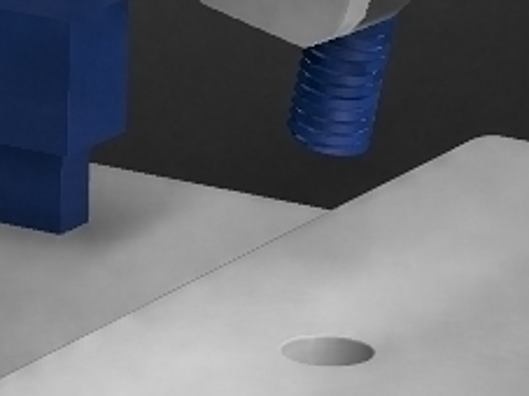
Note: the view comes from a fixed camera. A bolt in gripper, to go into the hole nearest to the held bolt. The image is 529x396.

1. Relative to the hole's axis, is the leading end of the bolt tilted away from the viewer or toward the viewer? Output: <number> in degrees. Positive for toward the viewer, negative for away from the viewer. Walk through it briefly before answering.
If it were straight, the bolt would be seen about 73° from end-on
It's seen about 67° from end-on
Its rear end leans 73 - 67 = 6° toward the viewer, so its leading end points away from the viewer
Answer: -6
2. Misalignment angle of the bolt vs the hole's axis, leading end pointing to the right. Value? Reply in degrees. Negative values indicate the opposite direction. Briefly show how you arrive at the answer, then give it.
Leading end at (327, 136)
10 mm back along its center line: (347, 43)
If it were straight, that would be at (330, 37)
The difference has a component of 16.9 px to the right
At about 10.44 px/mm, that's 16.9 / 10.44 = 1.6 mm
Its rear end leans asin(1.6 / 10) = 9° that way, so its leading end points to the left
Answer: -9
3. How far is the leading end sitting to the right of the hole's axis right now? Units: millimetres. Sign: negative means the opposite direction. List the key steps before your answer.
Leading end at (327, 136), hole at (327, 349)
Gap along the axis ≈ 21.7 mm
Pushed straight in, it lands at (320, 349)
Its miss has a component of 6.7 px to the left
Scale that way ≈ 10.23 px/mm
Offset = 6.7 / 10.23 = 0.7 mm
Answer: -0.7
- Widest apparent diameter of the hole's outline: 91 px
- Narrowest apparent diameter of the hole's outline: 30 px
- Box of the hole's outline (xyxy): [281, 335, 373, 365]
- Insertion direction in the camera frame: [-0.02, 0.95, 0.32]
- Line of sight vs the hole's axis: 71°
